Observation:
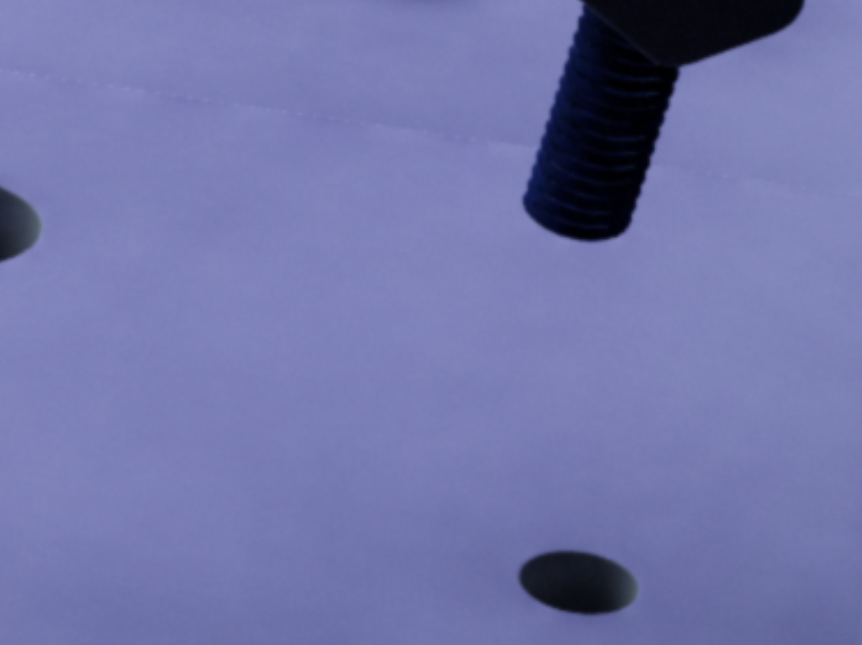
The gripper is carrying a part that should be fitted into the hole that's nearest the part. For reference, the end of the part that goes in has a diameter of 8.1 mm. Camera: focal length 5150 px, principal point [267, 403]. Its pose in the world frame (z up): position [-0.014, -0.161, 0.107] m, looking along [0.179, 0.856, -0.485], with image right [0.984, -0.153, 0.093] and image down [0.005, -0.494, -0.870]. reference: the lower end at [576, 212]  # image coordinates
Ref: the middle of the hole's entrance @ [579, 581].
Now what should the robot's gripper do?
Swing the part's upper end 8° left and 5° away from the camera, pivoting on its lower end. Move the part 4.1 mm right. Then slide it straight in.

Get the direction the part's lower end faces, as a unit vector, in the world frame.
[-0.12, 0.12, -0.99]

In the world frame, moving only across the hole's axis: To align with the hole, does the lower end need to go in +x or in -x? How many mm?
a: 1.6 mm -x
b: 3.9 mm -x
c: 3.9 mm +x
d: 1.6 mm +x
c

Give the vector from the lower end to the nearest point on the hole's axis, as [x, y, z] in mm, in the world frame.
[3.9, -1.4, 0.0]

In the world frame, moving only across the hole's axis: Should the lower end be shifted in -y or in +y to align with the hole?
-y

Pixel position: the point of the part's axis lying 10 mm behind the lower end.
[611, 100]

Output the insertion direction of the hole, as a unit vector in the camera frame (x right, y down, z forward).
[-0.09, 0.87, 0.48]

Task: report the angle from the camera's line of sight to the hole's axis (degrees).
59°

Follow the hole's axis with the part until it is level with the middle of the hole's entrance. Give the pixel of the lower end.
[526, 571]

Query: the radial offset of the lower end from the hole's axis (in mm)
4.1 mm
